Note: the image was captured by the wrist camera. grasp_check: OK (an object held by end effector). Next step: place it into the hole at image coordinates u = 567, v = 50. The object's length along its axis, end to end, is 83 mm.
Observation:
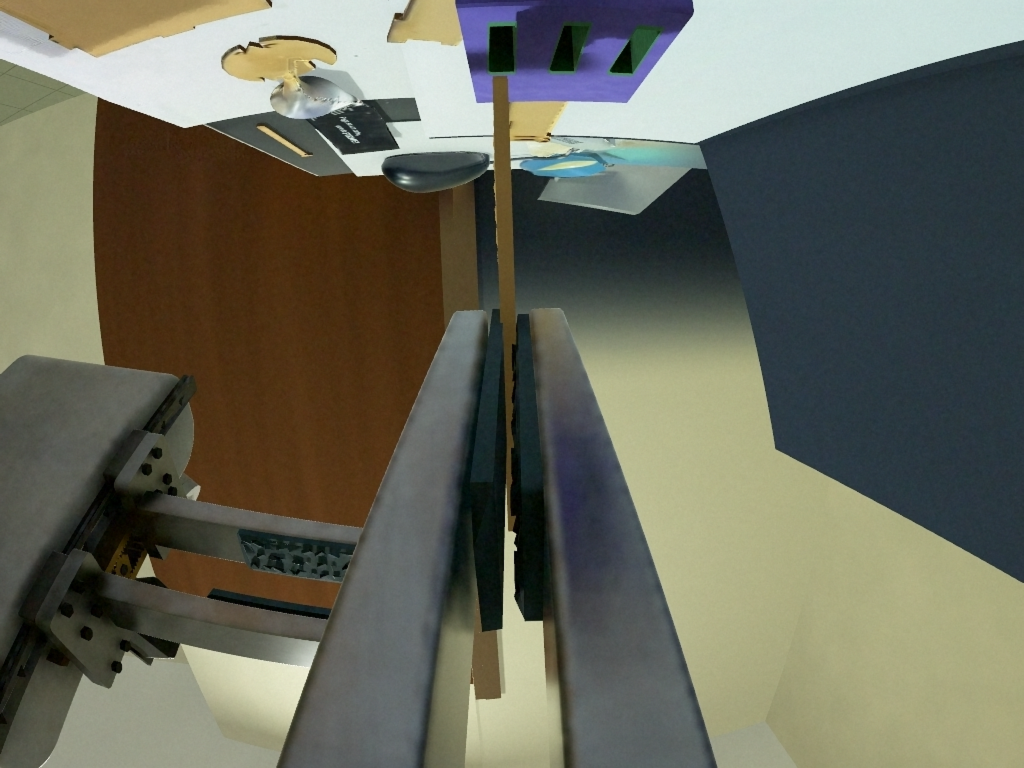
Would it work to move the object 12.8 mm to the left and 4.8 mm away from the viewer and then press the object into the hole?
Not yet. That move goes the wrong way. Move the object 12.8 mm to the right and 4.8 mm away from the viewer. Then guide it straight in.
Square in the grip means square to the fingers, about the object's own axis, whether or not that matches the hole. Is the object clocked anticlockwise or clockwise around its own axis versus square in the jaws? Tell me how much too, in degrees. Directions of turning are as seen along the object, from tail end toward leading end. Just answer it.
Clockwise, 1.5°
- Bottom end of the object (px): [500, 85]
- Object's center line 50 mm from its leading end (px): [508, 354]
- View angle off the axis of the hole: 66.7°
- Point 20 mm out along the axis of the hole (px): [571, 146]
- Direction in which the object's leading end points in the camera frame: [-0.03, -0.97, -0.22]
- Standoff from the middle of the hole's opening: 8.8 mm
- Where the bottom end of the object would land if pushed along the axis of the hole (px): [498, 43]
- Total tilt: 0.3°
